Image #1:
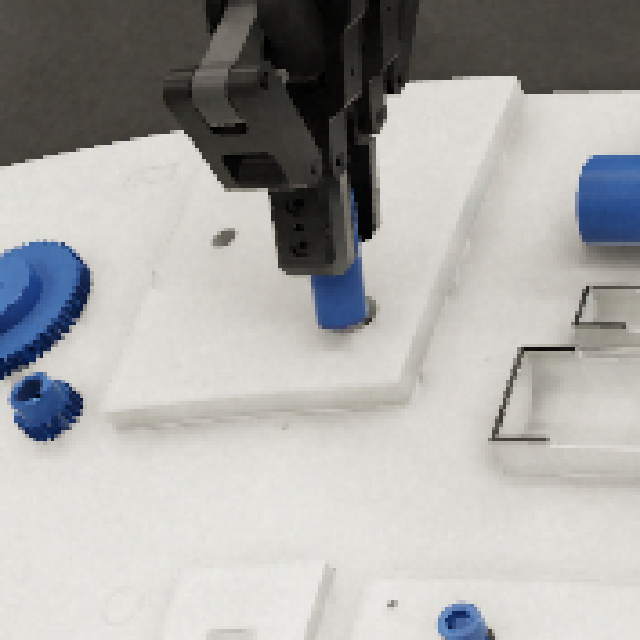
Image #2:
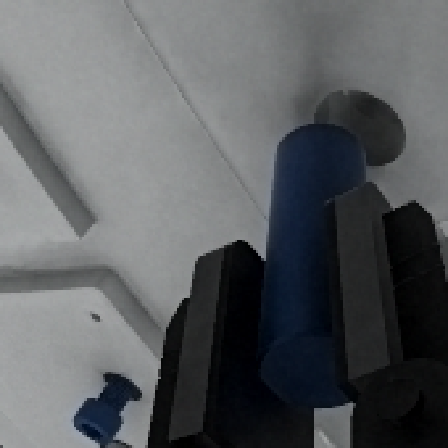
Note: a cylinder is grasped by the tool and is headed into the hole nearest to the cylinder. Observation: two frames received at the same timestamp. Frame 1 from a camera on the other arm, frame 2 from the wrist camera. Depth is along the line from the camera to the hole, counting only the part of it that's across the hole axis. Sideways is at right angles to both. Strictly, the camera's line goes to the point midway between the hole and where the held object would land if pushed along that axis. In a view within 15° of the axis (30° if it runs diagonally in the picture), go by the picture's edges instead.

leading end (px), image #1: (342, 319)
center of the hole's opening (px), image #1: (351, 314)
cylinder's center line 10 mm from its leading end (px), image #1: (339, 295)
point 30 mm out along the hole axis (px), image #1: (321, 263)
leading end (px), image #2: (320, 159)
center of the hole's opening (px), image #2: (359, 129)
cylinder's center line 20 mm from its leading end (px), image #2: (319, 231)
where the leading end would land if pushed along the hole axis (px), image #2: (332, 139)
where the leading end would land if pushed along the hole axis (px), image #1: (348, 328)
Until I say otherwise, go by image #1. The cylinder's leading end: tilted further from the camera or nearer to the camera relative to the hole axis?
nearer
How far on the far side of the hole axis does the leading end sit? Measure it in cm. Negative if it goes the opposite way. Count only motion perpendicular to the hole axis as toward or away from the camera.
-0.54
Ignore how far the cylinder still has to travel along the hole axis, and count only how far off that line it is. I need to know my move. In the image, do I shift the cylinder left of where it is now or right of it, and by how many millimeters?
Right of it, 3.1 mm
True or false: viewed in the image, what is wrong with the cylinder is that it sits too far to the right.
False
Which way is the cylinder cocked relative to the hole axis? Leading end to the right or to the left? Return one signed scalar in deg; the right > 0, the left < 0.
-16
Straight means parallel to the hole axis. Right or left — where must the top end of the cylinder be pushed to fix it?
It must be pushed to the left.
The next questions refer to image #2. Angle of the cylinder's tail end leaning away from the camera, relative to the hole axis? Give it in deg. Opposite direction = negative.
-13
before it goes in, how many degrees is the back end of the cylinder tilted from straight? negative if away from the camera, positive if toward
+13°
